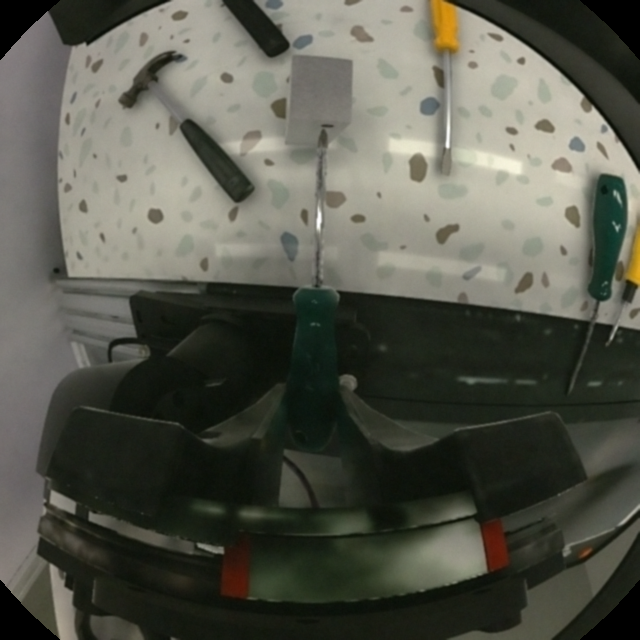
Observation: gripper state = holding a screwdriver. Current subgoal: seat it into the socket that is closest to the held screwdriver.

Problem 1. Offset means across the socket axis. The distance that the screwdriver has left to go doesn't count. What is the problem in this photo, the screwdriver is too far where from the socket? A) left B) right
A
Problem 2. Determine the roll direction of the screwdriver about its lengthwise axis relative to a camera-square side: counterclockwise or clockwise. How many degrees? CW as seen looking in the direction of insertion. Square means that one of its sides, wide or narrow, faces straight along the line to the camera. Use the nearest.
Hard to tell from this view: somewhere between 42° clockwise and 3° counterclockwise. A closer look or another angle would help.
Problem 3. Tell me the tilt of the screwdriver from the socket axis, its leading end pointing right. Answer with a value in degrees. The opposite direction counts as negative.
0
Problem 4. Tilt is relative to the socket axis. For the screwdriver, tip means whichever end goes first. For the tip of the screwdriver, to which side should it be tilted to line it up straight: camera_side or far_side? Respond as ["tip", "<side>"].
["tip", "camera_side"]
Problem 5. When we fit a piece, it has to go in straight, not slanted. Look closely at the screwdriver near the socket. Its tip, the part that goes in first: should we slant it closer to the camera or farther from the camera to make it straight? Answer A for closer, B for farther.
A
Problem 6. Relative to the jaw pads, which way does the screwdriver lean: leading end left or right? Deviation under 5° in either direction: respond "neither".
neither
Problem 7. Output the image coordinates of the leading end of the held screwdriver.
[323, 128]
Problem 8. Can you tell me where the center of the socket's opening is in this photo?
[327, 126]
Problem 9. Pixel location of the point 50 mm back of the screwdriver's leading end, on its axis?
[318, 234]
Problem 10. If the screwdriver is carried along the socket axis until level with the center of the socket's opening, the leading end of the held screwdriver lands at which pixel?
[323, 122]
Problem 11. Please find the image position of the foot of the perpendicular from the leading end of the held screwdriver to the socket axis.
[327, 132]
